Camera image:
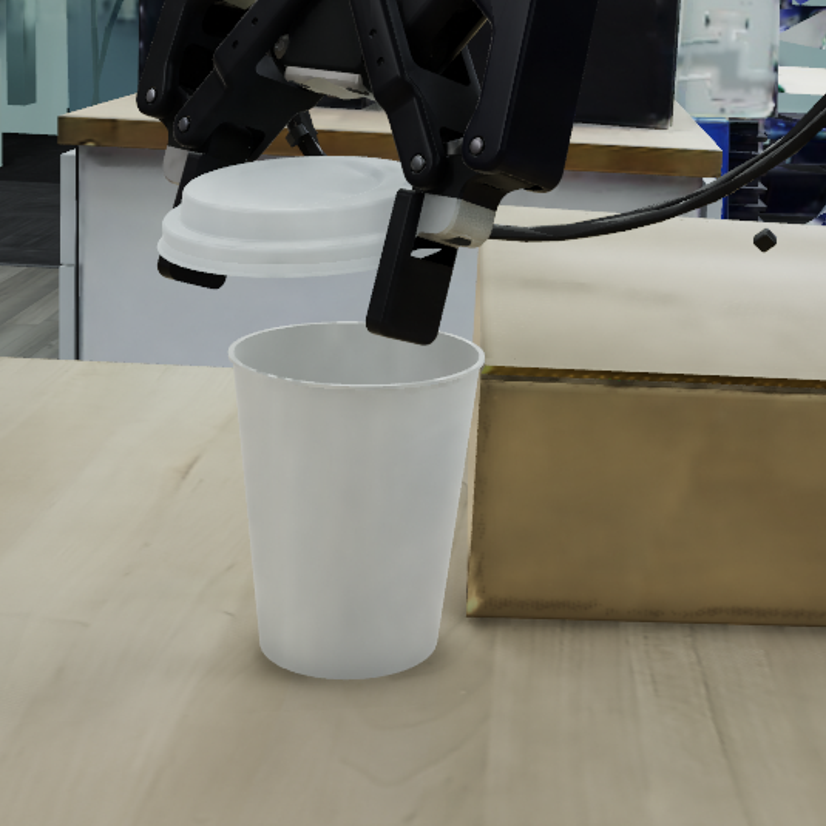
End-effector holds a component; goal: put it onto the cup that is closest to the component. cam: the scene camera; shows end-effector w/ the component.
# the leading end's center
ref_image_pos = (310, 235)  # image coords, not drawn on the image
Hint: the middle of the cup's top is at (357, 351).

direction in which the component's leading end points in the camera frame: [0.01, 0.96, 0.26]

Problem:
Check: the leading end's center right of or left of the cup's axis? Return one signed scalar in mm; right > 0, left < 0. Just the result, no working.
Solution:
-14.5

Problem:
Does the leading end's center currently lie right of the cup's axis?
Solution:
no
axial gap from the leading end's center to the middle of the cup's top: 39.4 mm

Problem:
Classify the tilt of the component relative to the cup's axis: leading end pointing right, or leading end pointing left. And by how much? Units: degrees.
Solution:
right, 5 degrees

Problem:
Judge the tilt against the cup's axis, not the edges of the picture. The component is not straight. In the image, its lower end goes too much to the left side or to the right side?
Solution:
right
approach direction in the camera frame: [-0.05, 0.98, 0.17]
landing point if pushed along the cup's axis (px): (307, 371)
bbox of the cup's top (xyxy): [227, 321, 484, 386]

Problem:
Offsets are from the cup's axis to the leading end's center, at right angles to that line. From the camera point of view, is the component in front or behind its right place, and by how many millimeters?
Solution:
In front, 23.8 mm

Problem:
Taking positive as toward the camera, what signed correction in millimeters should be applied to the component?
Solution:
-23.8 mm
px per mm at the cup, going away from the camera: 0.8
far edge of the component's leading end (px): (312, 200)

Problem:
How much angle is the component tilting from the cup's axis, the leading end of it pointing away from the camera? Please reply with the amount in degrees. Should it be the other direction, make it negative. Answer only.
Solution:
5

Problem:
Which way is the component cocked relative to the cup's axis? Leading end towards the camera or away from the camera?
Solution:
away
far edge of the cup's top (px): (356, 321)
